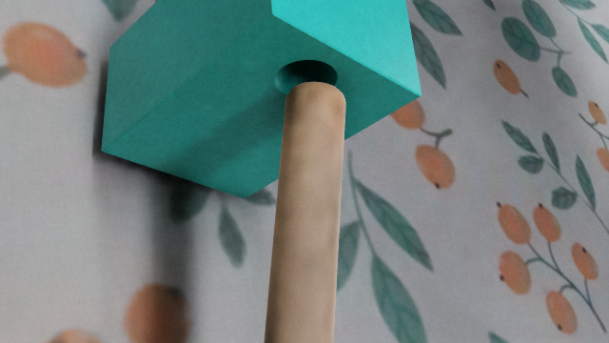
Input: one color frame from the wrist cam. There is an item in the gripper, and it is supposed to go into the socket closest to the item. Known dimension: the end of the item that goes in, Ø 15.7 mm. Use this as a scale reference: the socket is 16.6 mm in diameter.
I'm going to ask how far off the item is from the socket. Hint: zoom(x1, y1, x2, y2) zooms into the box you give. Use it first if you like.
zoom(240, 0, 510, 270)
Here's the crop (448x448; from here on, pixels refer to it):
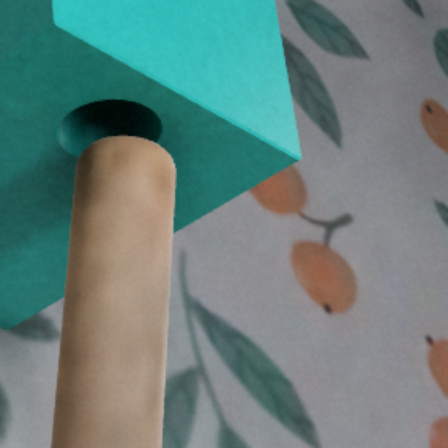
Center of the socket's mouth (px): (109, 132)
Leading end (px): (127, 146)
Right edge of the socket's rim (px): (162, 127)
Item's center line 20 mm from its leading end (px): (119, 262)
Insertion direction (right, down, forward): [-0.06, -0.88, 0.48]
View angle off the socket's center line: 54°
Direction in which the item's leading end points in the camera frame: [0.07, -0.92, 0.38]
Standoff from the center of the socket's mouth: 1 mm
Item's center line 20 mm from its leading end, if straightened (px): (137, 256)
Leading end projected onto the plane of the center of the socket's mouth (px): (127, 139)
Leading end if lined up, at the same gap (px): (110, 138)
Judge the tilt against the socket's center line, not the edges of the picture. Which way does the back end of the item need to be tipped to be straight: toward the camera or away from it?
The back end needs to be tipped toward the camera.
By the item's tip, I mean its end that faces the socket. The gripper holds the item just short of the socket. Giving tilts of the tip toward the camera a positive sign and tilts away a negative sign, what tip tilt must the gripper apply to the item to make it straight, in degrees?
-6°
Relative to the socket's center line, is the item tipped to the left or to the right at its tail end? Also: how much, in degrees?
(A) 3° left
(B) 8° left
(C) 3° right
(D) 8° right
B
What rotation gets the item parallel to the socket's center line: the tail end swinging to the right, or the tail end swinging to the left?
Right
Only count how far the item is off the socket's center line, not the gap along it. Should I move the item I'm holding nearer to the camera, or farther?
I should move it nearer.
